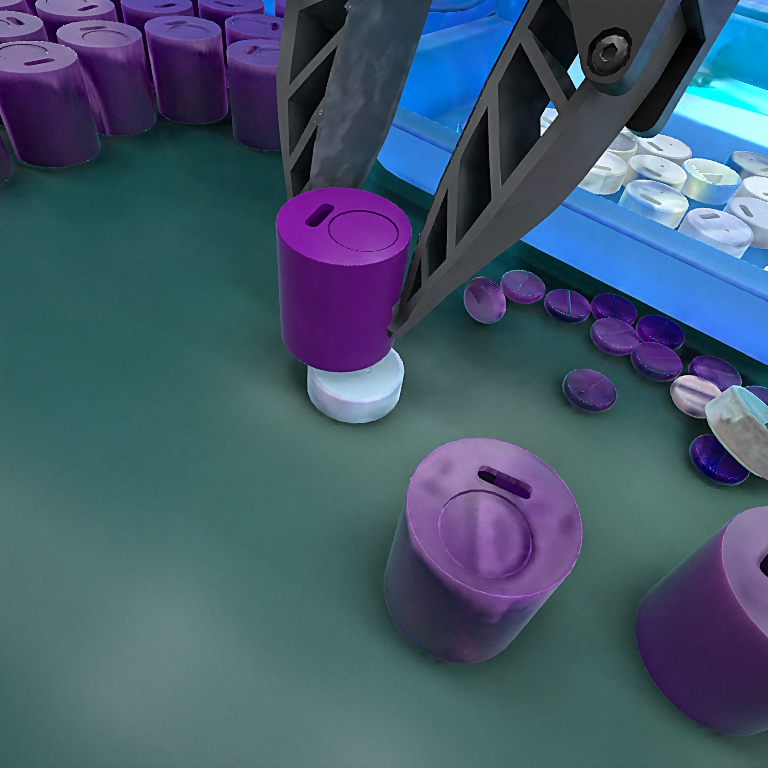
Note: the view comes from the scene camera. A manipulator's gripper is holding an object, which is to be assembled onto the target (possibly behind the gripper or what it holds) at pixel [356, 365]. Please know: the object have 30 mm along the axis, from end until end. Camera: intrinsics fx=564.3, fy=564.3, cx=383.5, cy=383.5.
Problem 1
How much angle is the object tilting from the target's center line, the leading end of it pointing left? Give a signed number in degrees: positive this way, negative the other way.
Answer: -1
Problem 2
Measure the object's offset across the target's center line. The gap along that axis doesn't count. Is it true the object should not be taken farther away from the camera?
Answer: Yes
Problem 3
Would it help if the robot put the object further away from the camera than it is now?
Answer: No
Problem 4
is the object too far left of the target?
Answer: yes
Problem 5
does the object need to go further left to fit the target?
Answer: no
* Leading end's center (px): (338, 331)
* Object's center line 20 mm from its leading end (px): (342, 263)
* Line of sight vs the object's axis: 46 deg
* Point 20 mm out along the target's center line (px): (364, 299)
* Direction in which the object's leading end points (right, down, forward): [-0.10, 0.65, 0.75]
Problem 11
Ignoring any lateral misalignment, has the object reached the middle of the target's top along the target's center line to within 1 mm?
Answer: No
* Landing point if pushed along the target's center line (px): (337, 340)
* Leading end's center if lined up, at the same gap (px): (357, 355)
